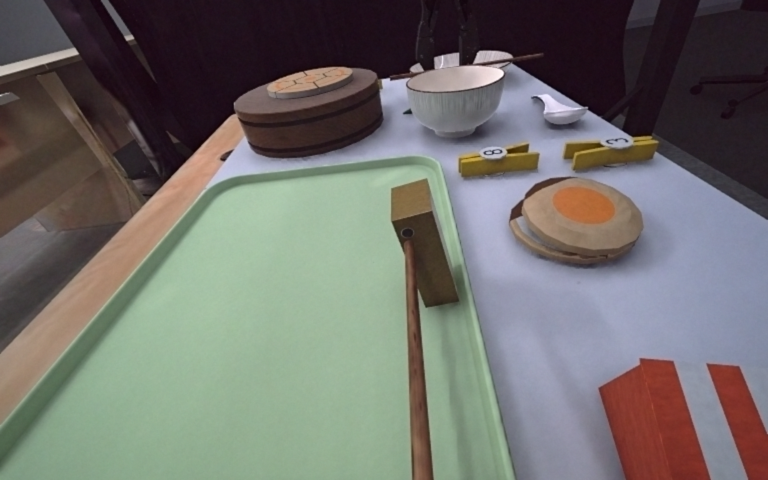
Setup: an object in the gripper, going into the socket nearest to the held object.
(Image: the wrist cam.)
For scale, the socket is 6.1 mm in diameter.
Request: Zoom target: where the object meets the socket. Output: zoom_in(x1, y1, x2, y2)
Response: zoom_in(380, 190, 480, 290)
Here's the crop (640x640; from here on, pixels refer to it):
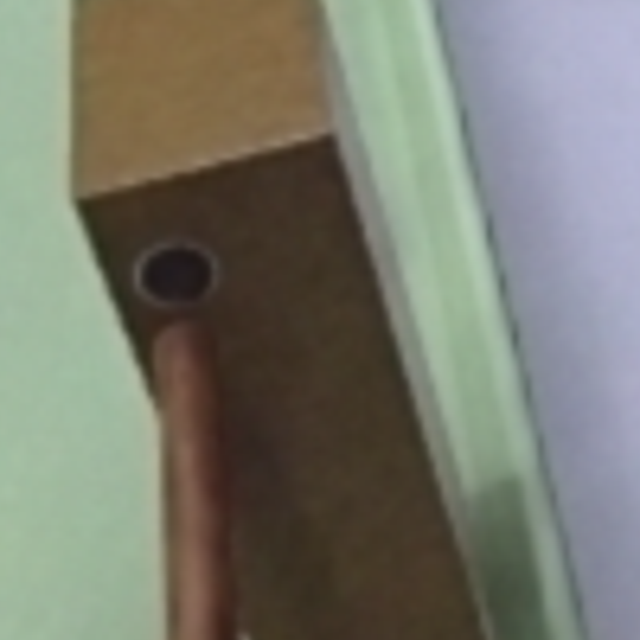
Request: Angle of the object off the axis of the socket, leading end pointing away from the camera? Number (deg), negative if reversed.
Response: 4
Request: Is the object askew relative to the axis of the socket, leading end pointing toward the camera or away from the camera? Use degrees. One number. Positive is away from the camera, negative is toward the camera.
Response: 4
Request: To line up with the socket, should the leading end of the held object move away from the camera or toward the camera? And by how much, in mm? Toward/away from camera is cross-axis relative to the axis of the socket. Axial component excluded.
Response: toward, 6.0 mm
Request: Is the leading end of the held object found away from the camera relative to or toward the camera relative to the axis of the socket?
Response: away
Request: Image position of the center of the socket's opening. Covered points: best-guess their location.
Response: (176, 275)
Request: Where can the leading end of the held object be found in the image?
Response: (186, 341)
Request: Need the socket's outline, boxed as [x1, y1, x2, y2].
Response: [140, 246, 213, 303]
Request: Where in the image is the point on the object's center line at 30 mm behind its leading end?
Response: (200, 581)
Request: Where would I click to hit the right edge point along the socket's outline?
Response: (213, 273)
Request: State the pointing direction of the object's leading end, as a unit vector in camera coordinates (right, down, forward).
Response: [0.03, -0.57, 0.82]
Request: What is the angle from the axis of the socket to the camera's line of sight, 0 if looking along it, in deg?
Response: 38°
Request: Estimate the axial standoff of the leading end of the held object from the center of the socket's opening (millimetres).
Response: 1.5 mm
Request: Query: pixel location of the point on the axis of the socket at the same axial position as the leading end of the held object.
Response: (177, 286)
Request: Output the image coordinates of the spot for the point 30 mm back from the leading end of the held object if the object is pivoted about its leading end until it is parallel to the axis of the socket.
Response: (201, 600)
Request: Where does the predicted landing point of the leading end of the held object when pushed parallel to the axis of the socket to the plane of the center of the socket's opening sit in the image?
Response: (185, 330)
